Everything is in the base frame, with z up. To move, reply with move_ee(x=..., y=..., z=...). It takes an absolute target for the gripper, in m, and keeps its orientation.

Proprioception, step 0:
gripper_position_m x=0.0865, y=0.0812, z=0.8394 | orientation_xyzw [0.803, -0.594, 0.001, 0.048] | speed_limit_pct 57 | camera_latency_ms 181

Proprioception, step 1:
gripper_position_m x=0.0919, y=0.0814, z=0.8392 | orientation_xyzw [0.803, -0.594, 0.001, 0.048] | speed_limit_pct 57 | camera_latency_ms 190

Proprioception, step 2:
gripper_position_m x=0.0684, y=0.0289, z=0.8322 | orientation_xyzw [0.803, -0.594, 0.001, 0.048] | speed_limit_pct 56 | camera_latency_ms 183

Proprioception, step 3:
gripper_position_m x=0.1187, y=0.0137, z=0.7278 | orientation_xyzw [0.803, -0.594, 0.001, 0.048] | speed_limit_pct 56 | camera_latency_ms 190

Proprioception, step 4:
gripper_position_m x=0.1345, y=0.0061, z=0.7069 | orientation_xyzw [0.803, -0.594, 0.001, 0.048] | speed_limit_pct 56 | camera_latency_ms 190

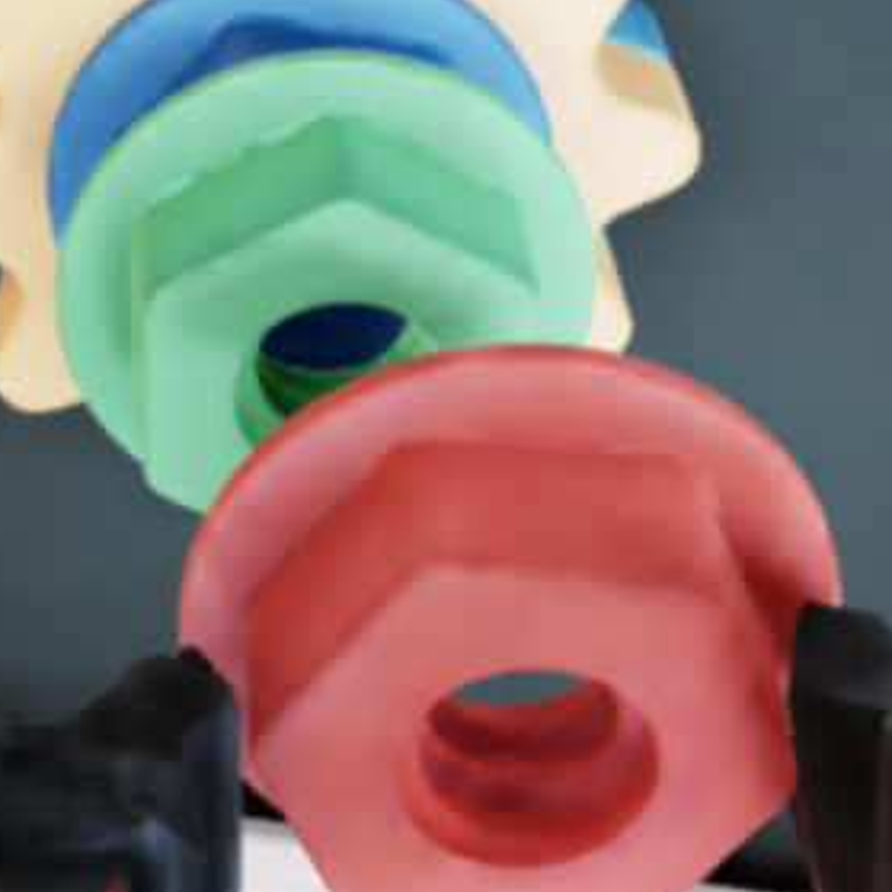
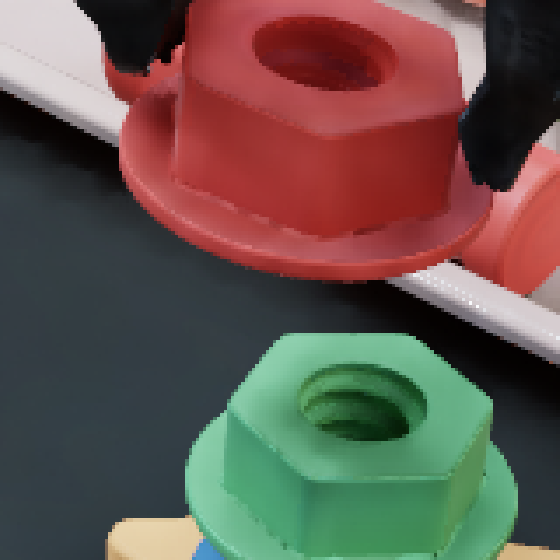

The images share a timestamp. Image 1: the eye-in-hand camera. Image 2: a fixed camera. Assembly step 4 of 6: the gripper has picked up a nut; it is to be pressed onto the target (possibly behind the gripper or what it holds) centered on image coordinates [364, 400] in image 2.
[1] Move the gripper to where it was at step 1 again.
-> move_ee(x=0.0919, y=0.0814, z=0.8392)
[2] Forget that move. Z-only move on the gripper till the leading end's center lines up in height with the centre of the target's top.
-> move_ee(x=0.1345, y=0.0061, z=0.6809)
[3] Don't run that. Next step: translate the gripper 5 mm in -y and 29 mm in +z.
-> move_ee(x=0.1345, y=0.0011, z=0.7359)
